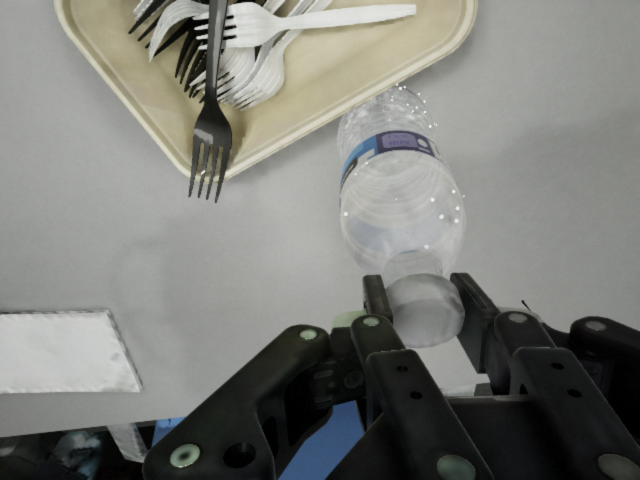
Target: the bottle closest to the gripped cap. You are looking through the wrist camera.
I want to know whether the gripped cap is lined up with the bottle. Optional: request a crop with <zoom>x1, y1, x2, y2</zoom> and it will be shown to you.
<zoom>350, 210, 500, 360</zoom>
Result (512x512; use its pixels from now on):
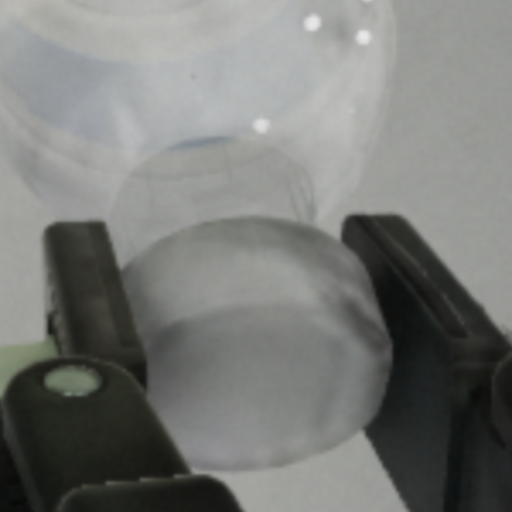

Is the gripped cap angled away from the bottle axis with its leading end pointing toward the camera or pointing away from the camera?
Toward

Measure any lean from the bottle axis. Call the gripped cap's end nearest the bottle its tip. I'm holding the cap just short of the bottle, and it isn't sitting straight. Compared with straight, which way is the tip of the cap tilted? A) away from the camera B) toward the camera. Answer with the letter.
B

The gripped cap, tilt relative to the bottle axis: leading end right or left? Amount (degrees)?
Left, 1°

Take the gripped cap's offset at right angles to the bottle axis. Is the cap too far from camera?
No

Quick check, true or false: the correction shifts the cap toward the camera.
False

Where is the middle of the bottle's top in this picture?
[222, 267]

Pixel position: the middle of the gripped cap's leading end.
[232, 306]

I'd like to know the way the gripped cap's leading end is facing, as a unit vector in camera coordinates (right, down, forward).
[0.00, -0.65, 0.76]

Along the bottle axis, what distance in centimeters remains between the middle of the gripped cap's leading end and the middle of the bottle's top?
0.9 cm

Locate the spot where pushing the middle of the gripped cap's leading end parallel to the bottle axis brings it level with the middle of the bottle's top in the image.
[222, 253]

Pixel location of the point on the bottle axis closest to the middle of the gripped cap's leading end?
[233, 320]
